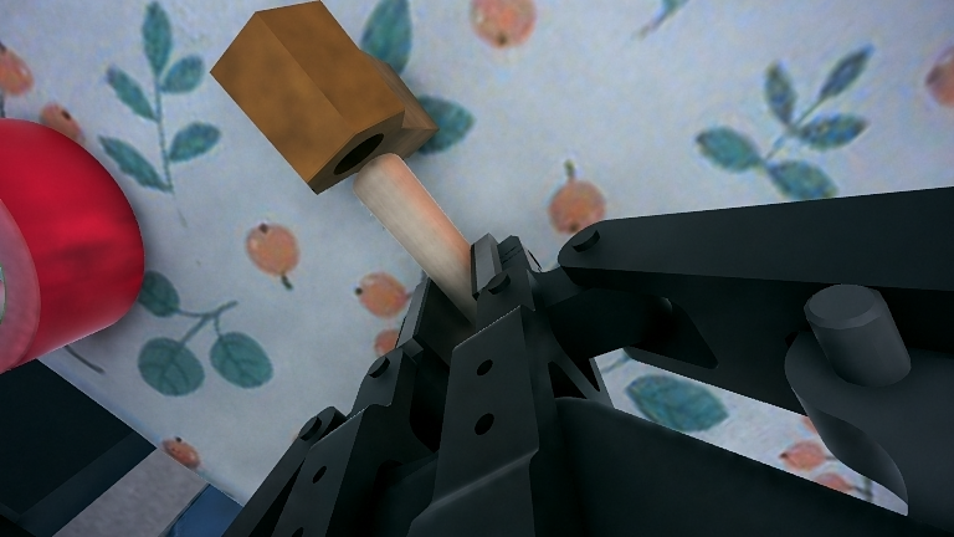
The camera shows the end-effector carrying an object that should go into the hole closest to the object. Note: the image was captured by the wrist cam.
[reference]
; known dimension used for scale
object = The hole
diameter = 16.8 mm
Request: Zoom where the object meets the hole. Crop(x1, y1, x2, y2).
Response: crop(260, 90, 510, 340)
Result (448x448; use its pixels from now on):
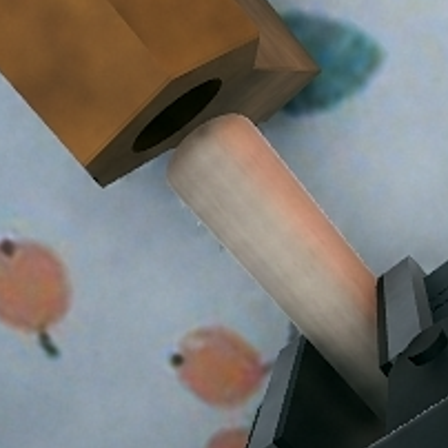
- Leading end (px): (192, 132)
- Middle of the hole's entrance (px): (177, 116)
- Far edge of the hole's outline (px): (185, 125)
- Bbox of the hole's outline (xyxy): [131, 78, 221, 152]
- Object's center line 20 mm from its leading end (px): (279, 234)
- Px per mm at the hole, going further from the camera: 1.6
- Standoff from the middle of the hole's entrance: 2.8 mm
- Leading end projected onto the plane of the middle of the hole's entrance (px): (179, 117)
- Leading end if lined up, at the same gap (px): (190, 131)
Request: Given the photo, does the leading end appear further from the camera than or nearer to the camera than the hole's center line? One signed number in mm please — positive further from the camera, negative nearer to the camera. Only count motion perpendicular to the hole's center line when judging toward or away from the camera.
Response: 1.7
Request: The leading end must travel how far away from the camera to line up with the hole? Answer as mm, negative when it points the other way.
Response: -1.7
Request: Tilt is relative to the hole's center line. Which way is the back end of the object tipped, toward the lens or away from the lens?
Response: Away from the lens
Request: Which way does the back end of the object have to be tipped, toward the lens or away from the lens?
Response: Toward the lens
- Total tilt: 7°
